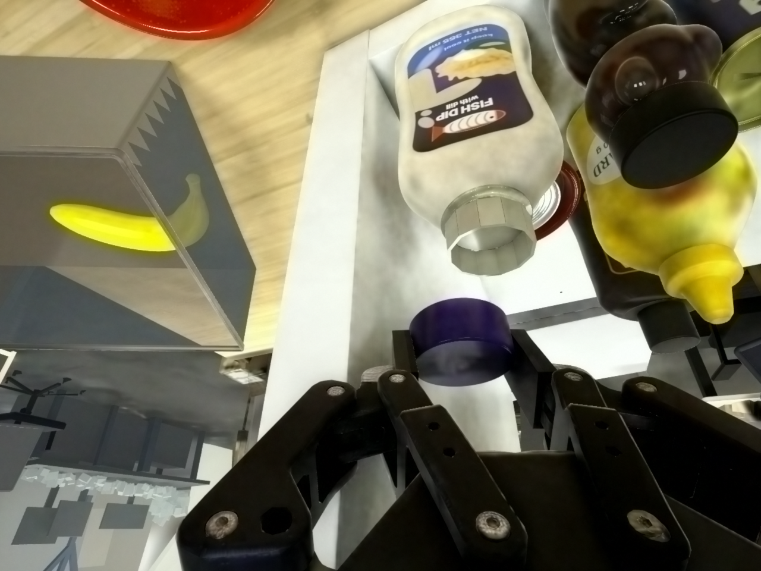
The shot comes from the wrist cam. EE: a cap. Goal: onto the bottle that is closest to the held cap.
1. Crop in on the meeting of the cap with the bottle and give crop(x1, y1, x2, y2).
crop(300, 60, 600, 360)
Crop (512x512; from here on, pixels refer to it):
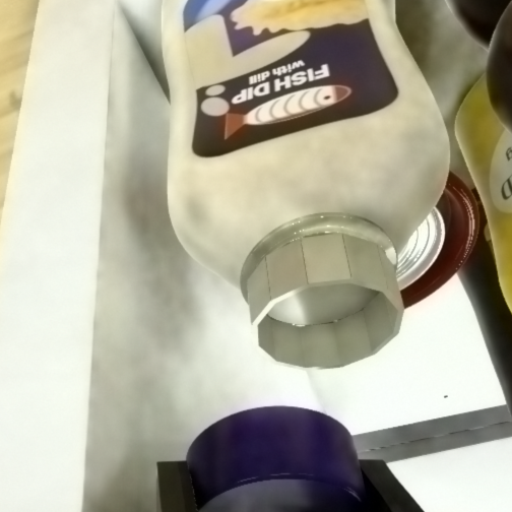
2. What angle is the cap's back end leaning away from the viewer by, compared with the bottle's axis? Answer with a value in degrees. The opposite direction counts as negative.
-5
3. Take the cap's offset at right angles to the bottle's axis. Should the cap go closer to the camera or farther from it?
Closer
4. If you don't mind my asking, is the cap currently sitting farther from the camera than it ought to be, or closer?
farther
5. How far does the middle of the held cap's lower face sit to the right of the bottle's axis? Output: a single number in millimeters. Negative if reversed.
-17.7
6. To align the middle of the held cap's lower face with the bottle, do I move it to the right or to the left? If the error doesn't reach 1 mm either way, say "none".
Right
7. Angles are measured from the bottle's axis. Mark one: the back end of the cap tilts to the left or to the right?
right
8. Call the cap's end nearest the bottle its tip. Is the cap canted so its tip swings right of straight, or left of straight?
Left
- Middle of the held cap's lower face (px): (267, 455)
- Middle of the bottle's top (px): (325, 329)
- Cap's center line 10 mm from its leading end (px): (272, 492)
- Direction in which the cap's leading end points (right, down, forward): [-0.01, -0.79, 0.61]
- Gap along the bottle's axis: 26.6 mm
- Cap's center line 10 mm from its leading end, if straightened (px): (271, 493)
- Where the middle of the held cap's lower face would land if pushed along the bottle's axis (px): (257, 364)
